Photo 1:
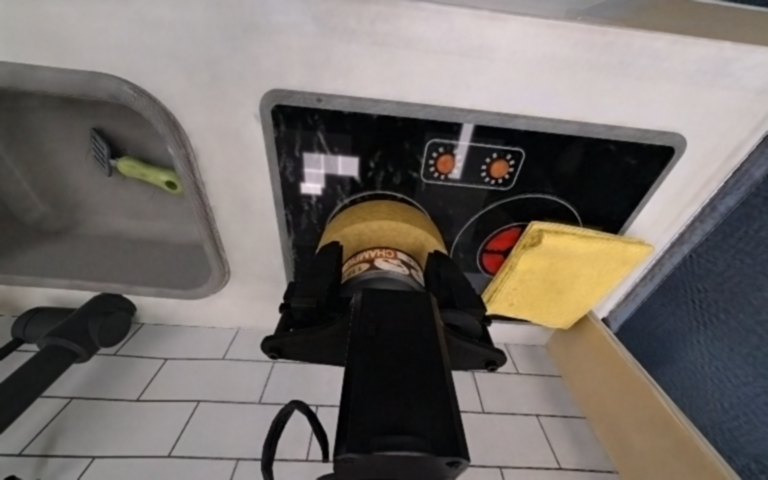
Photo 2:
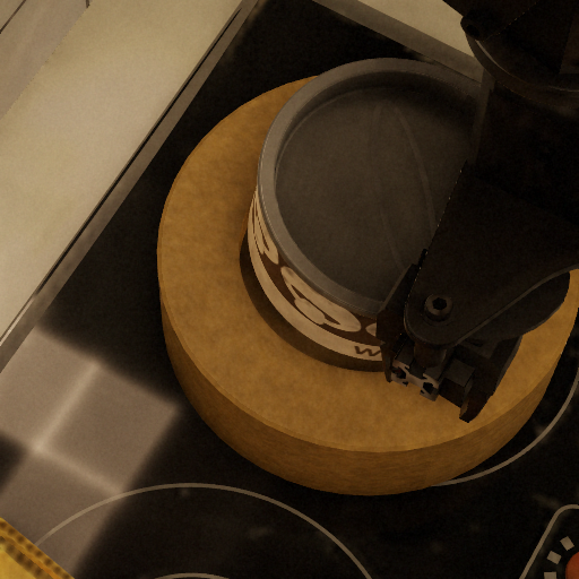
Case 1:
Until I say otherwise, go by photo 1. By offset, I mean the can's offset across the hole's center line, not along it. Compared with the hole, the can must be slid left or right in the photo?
Right

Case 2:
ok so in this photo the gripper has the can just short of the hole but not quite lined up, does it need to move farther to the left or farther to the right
farther to the right

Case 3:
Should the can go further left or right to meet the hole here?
right

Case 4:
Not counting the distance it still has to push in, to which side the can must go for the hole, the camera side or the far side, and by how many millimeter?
To the far side, 1 mm.

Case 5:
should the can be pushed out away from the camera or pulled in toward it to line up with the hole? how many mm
pushed out away from the camera, 1 mm

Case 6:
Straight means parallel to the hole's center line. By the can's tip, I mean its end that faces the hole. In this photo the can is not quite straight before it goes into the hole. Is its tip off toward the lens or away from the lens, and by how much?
Away from the lens, 7°

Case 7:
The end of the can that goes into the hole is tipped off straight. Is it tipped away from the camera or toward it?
away

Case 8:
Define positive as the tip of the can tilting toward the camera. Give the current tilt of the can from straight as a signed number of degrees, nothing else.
-7
